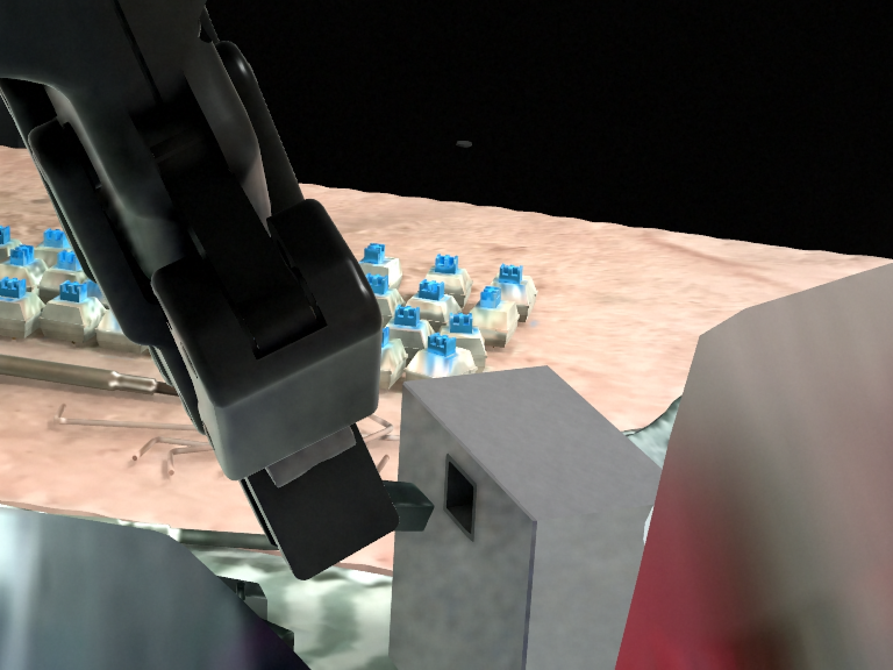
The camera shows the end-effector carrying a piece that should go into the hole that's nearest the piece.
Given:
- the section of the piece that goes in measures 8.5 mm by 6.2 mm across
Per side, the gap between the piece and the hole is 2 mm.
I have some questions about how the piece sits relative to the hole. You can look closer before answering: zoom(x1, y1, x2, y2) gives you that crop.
zoom(330, 420, 510, 600)
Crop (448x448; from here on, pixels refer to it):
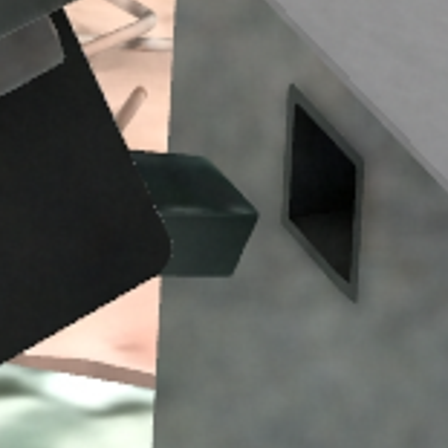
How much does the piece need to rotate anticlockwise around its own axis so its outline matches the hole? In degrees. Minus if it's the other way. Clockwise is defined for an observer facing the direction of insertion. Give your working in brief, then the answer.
Across its leading end, its midline runs from [224, 257] to [253, 196]
Matched to the hole, that would run from [227, 263] to [249, 191]
So it's rolled about 15° clockwise
So: 15
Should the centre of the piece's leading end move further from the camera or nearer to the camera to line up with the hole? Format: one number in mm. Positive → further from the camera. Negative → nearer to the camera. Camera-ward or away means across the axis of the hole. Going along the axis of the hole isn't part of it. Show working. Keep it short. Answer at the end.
Leading end at [238, 227], hole at [322, 193]
Gap along the axis ≈ 8.4 mm
Pushed straight in, it lands at [340, 213]
Its miss has a component of 15.6 px nearer to the camera
Scale that way ≈ 4.9 px/mm
Offset = 15.6 / 4.9 = 3.2 mm
So: 3.2
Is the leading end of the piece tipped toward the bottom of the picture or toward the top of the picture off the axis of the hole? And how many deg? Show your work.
Leading end at [238, 227]
10 mm back along its center line: [120, 215]
If it were straight, that would be at [114, 244]
The difference has a component of 27.2 px toward the top of the picture
At about 13.43 px/mm, that's 27.2 / 13.43 = 2.0 mm
Its rear end leans asin(2.0 / 10) = 12° that way, so its leading end points toward the bottom of the picture
So: down, 12°
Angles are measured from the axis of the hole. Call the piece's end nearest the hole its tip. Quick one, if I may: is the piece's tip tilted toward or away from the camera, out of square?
Away
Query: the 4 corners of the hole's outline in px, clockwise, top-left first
[294, 99], [358, 167], [350, 288], [287, 217]
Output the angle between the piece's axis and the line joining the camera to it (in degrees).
62°
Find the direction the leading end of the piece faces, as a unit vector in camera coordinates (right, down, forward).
[0.87, 0.12, 0.47]
